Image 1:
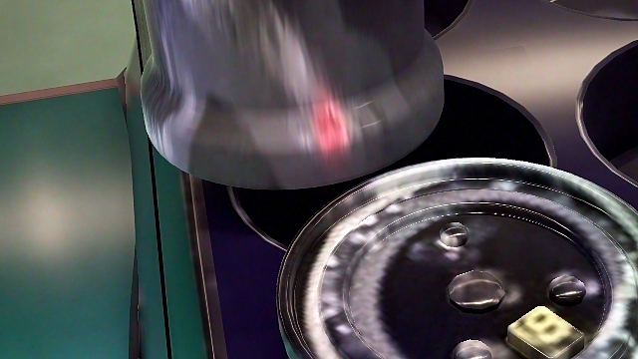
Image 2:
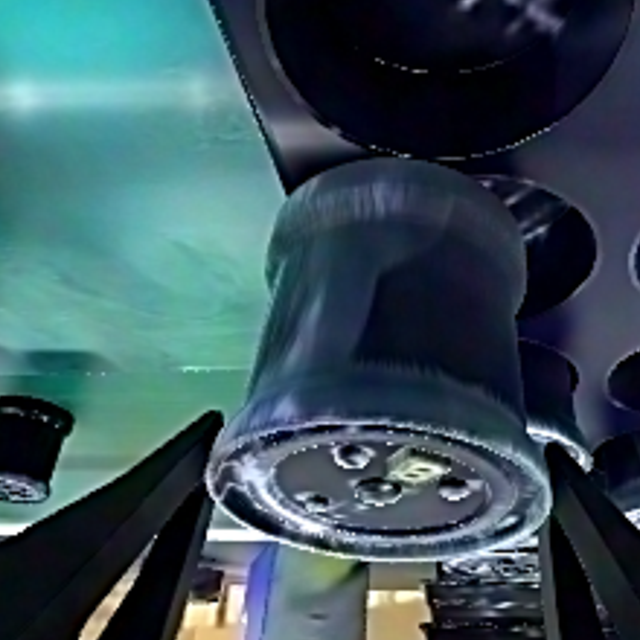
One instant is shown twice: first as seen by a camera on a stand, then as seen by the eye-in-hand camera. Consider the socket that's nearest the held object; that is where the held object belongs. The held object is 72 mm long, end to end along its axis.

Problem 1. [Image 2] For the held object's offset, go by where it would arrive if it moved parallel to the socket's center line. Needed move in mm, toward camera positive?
-12.4 mm
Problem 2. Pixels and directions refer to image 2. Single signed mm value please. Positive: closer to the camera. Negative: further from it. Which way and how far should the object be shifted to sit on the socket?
-12.4
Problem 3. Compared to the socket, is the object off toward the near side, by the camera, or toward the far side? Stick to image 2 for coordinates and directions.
Toward the near side, 12.4 mm.
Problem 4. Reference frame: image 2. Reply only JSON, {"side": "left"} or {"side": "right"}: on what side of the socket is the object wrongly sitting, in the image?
{"side": "left"}
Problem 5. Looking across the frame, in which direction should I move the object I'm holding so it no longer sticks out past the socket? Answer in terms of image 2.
To the right.
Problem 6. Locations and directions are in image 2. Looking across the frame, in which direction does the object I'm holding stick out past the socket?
To the left.
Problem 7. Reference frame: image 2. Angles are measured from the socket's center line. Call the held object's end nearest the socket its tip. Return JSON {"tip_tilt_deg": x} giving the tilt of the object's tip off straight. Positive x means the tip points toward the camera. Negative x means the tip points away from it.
{"tip_tilt_deg": -5.3}
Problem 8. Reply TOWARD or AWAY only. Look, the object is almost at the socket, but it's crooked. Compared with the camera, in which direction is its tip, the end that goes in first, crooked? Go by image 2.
AWAY
